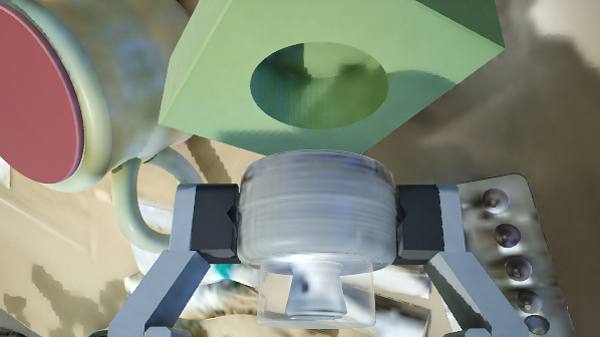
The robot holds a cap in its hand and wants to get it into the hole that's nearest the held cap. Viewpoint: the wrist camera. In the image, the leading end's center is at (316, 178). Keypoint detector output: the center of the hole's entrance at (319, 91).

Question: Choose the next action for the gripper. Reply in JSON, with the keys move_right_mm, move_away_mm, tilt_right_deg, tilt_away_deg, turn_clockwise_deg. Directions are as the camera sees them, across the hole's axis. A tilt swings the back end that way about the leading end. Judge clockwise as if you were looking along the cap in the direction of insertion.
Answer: {"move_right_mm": 0.6, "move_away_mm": 4.7, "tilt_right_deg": 0, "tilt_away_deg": -7, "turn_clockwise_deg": 0}
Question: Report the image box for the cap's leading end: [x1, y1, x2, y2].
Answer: [241, 148, 392, 201]
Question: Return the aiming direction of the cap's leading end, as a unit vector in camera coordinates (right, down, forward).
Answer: [0.01, -0.94, 0.35]
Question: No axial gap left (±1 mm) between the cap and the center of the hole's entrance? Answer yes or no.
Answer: No
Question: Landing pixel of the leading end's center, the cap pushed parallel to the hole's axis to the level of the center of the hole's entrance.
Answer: (317, 81)
